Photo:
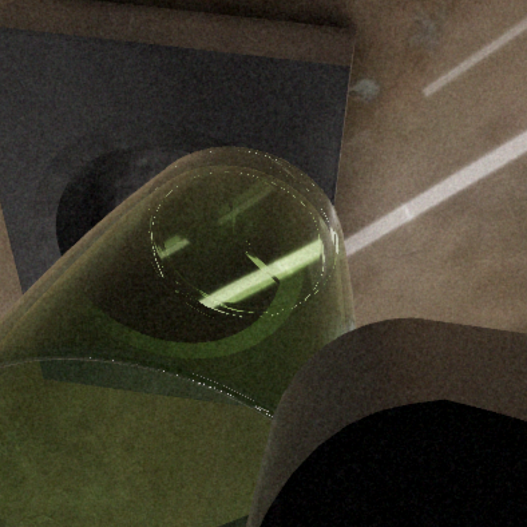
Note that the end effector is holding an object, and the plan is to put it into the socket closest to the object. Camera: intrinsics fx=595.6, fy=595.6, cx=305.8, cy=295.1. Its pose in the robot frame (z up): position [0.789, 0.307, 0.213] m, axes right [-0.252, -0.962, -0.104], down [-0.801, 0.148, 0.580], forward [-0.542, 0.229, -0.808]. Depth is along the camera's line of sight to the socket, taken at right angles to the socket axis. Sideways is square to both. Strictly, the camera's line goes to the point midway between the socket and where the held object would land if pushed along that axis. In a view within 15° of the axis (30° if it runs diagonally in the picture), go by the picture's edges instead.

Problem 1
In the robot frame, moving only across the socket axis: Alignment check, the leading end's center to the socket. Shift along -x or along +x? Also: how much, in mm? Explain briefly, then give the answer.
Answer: Move right ≈ -19.2 mm, along [-0.66, -0.75, 0.00]
Move to the far side ≈ 26.1 mm, along [-0.75, 0.66, 0.00]
x: -19.2 × -0.66 + 26.1 × -0.75 = -6.9 mm
So: -x, 6.9 mm
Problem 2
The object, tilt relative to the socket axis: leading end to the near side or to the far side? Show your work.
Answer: Leading end at (243,239)
50 mm back along its center line: (199,353)
If it were straight, that would be at (203,345)
The difference has a component of 9.3 px to the far side
At about 3.08 px/mm, that's 9.3 / 3.08 = 3.0 mm
Its tail end leans asin(3.0 / 50) = 3° that way, so its leading end points to the near side
So: near side
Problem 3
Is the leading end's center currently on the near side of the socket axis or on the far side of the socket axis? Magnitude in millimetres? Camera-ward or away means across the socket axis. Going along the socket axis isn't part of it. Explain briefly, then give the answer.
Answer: Leading end at (243,239), socket at (168,255)
Gap along the axis ≈ 11.7 mm
Pushed straight in, it lands at (250,221)
Its miss has a component of 65.8 px to the near side
Scale that way ≈ 2.52 px/mm
Offset = 65.8 / 2.52 = 26.1 mm
So: near side, 26.1 mm
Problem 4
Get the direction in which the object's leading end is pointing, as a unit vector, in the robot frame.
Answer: [0.04, -0.04, -1.00]
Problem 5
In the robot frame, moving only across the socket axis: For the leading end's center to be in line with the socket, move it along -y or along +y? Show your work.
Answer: Move right ≈ -19.2 mm, along [-0.66, -0.75, 0.00]
Move to the far side ≈ 26.1 mm, along [-0.75, 0.66, 0.00]
y: -19.2 × -0.75 + 26.1 × 0.66 = 31.6 mm
So: +y
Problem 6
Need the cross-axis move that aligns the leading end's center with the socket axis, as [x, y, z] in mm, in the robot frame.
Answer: [-6.9, 31.7, 0.0]
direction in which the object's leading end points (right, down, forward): [0.13, -0.62, 0.77]
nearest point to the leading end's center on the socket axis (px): (158,274)
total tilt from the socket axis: 3 degrees
